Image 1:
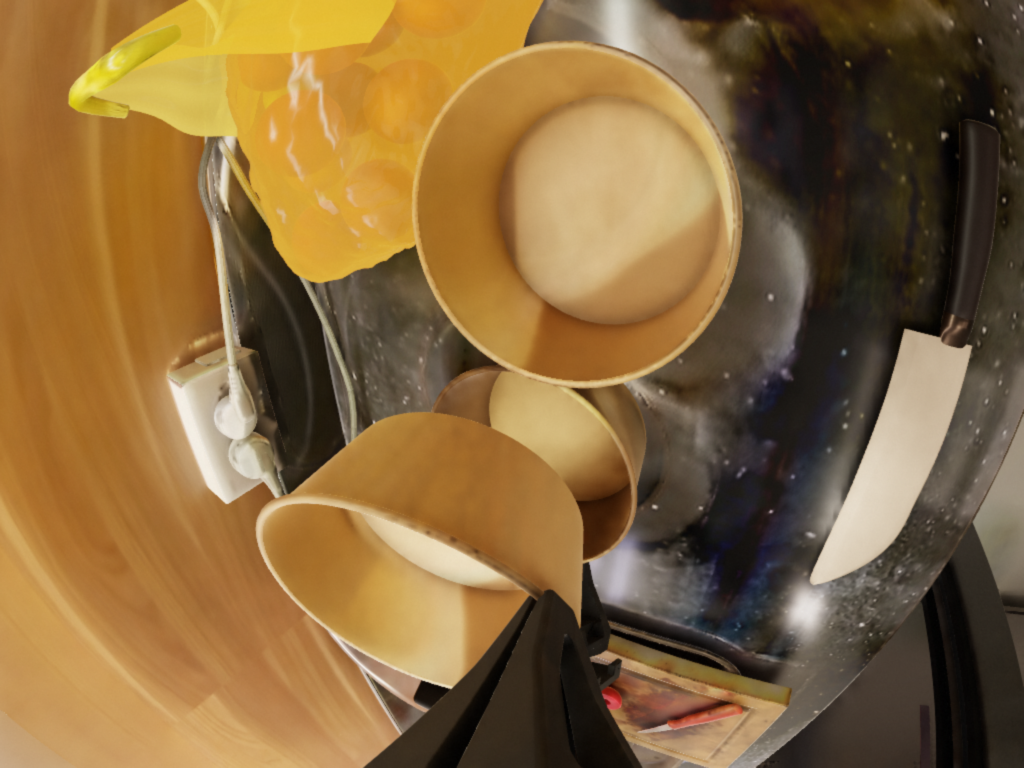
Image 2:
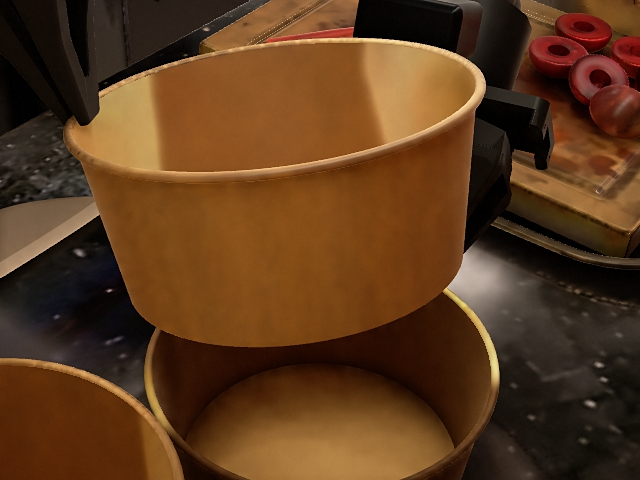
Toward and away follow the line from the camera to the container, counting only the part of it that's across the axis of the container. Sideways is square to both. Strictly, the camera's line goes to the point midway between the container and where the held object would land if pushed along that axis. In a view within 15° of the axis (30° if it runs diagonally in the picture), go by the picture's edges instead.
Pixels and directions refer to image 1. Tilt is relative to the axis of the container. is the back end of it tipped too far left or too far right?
right
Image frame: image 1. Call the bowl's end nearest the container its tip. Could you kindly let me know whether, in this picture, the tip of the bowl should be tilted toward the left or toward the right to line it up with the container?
The tip should be tilted toward the right.
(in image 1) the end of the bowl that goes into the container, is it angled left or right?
left
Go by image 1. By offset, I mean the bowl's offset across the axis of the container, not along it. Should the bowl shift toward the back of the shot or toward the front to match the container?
Toward the back
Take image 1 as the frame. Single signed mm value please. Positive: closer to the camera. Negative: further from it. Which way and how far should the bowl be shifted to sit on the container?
-15
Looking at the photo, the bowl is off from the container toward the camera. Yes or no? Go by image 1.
Yes
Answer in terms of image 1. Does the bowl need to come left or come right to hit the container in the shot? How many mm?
Right, 11 mm
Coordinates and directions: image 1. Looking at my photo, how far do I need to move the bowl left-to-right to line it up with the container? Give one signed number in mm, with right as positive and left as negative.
+11 mm
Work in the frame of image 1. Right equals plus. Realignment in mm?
11 mm
